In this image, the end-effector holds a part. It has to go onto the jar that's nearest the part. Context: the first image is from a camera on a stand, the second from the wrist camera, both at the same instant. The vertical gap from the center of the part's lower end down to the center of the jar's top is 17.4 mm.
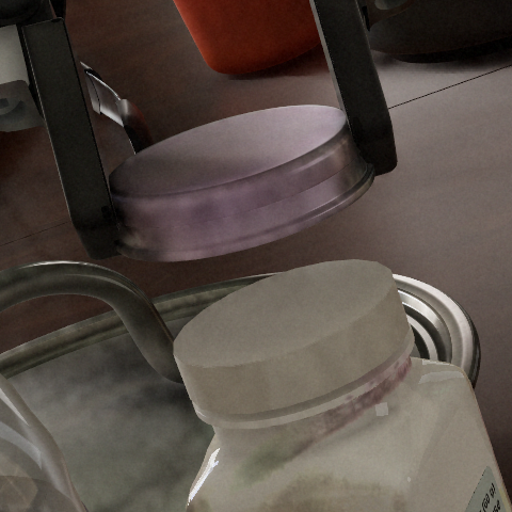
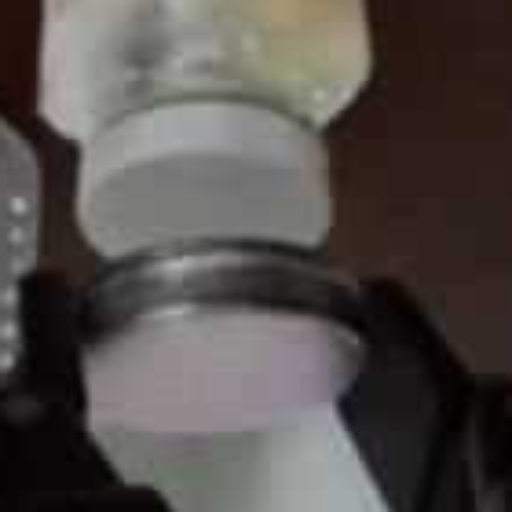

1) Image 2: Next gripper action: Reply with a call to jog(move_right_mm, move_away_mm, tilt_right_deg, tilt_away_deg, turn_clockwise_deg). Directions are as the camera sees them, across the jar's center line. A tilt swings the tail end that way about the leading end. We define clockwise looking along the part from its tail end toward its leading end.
jog(-0.5, 4.3, -3, 0, 0)
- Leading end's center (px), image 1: [245, 209]
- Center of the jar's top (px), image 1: [282, 311]
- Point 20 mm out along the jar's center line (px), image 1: [243, 202]
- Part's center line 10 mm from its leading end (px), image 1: [228, 153]
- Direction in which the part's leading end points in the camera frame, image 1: [0.27, 0.91, 0.32]
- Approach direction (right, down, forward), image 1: [0.32, 0.89, 0.33]
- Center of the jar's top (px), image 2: [205, 221]
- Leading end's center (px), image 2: [209, 312]
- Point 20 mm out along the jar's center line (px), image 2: [206, 341]
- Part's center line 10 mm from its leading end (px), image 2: [213, 377]
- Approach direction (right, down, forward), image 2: [0.08, -0.85, 0.52]
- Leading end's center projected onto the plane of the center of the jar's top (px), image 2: [208, 207]
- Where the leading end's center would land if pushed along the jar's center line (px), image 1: [278, 303]
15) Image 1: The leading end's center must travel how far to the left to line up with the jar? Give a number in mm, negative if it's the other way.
-0.1
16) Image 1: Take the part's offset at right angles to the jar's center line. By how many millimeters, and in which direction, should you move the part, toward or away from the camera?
4.4 mm toward the camera
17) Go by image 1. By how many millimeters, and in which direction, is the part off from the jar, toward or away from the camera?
4.4 mm away from the camera
